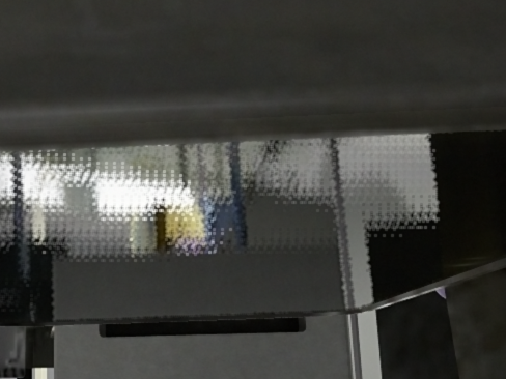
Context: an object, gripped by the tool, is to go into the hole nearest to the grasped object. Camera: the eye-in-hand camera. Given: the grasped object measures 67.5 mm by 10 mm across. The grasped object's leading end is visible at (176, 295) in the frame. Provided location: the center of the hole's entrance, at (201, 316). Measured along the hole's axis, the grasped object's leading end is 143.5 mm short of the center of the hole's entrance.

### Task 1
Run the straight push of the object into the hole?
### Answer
Not yet. Shift the object 5.2 mm right and 4.2 mm up in the image. Then guide it straight in.
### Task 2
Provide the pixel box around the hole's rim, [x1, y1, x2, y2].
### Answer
[98, 295, 306, 337]
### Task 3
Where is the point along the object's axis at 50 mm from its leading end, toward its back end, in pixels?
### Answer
(172, 264)
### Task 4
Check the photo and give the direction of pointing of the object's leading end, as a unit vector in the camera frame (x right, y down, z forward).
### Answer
[0.05, 0.27, 0.96]
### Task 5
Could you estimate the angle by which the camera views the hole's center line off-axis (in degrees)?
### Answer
3°
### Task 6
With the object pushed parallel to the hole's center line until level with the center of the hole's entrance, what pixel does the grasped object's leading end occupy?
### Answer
(186, 329)
